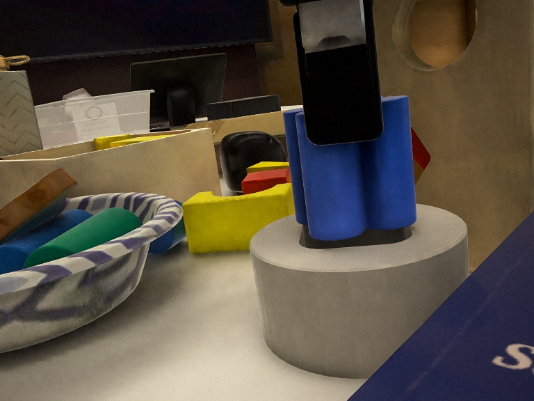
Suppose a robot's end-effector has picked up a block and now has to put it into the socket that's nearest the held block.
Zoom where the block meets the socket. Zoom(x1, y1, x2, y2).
zoom(230, 110, 470, 350)
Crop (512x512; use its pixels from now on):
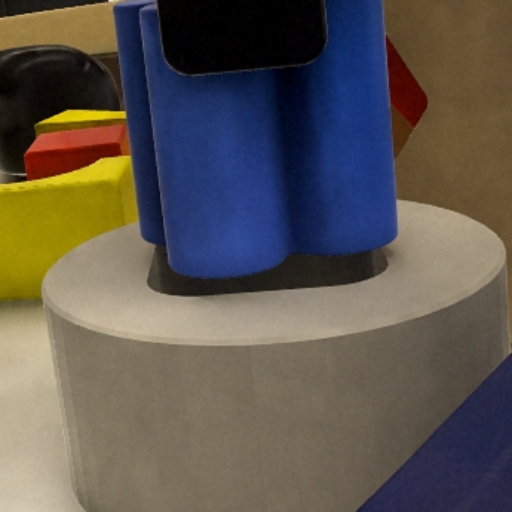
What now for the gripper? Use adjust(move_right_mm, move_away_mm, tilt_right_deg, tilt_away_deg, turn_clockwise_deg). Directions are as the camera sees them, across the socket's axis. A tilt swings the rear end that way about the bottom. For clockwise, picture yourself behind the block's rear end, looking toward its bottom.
adjust(-0.3, -0.3, 0, 1, 19)
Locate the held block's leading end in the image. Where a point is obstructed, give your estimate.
(262, 234)
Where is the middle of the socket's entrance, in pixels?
(262, 253)
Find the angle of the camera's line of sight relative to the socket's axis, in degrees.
72°
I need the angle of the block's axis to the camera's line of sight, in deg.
72°
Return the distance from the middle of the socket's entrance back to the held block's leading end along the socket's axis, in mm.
3.3 mm
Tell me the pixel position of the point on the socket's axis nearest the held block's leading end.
(260, 234)
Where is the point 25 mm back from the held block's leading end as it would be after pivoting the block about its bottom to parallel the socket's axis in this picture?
(247, 83)
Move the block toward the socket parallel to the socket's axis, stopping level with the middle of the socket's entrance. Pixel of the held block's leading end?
(264, 253)
